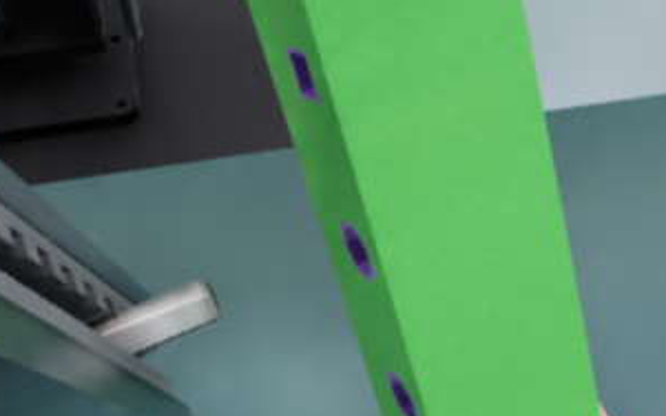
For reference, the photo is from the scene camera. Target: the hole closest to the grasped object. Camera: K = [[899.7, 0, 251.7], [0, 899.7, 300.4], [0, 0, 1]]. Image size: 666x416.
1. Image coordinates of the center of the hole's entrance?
(357, 251)
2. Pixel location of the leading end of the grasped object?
(214, 297)
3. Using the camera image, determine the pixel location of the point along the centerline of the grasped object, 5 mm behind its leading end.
(163, 319)
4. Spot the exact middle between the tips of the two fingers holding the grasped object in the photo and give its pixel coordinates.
(116, 385)
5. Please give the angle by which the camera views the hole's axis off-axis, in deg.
75°
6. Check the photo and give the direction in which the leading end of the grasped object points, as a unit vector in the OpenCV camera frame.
[0.92, -0.39, -0.06]
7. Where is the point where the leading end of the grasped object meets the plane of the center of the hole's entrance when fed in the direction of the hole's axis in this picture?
(342, 239)
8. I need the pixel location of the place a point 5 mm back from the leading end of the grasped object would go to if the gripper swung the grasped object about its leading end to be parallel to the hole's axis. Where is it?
(163, 320)
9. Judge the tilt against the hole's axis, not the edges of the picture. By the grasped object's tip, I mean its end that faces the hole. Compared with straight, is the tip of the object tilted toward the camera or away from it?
The tip is tilted 11° toward the camera.
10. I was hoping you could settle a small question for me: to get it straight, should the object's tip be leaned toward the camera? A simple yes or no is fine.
No
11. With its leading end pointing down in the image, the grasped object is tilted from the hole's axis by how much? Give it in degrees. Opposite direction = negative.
1
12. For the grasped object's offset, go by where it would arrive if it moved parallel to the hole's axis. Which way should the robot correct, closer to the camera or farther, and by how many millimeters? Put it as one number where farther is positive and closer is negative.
-3.1 mm
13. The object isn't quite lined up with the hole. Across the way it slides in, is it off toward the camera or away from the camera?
away
